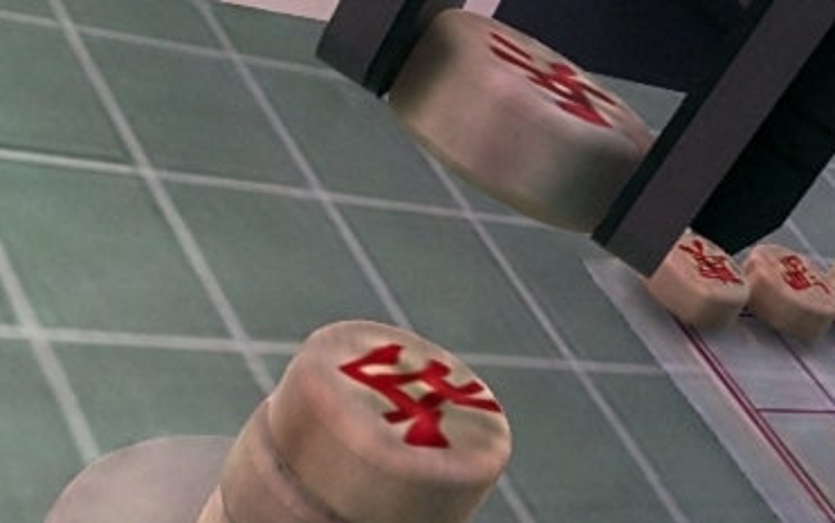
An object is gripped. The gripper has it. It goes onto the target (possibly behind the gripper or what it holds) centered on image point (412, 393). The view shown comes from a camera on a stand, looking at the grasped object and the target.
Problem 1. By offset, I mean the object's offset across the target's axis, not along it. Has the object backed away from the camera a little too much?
No

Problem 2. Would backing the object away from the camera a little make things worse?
No

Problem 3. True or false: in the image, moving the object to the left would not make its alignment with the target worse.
False

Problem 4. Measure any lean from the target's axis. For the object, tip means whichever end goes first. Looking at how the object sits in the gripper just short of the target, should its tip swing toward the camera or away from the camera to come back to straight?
Its tip should swing 9° away from the camera.

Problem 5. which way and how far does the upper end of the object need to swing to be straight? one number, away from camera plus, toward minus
-9°
